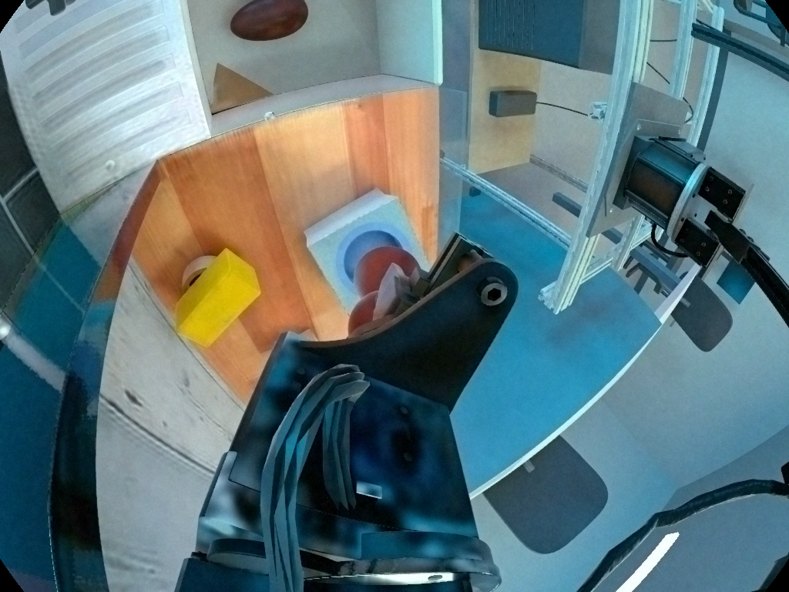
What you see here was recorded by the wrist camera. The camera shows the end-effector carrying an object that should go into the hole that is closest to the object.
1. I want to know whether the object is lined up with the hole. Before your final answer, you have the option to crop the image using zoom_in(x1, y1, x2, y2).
zoom_in(330, 200, 460, 330)
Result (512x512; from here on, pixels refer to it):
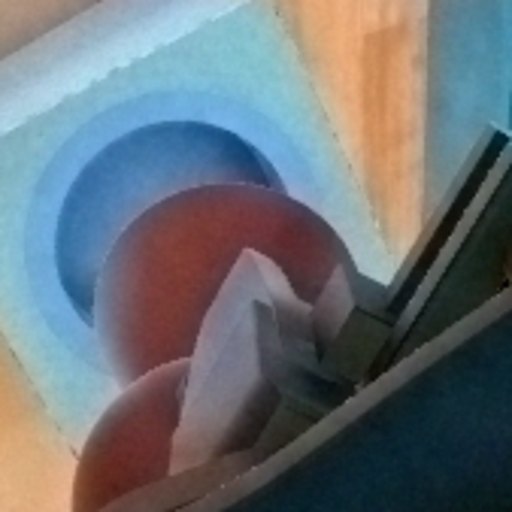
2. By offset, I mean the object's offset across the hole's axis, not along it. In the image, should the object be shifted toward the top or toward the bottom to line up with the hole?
Toward the top
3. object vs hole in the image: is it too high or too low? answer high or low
low
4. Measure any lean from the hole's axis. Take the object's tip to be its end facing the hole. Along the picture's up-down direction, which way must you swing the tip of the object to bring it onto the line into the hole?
Downward
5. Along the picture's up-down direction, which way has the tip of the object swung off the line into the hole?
Upward
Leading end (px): x=229, y=310
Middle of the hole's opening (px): x=177, y=242
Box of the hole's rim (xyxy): [54, 120, 295, 359]
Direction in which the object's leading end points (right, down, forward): [0.00, -0.40, 0.91]
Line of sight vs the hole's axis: 18 deg
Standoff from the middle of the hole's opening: 34.7 mm
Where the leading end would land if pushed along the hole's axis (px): x=178, y=252
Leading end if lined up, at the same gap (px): x=228, y=299
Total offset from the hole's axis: 1.7 mm
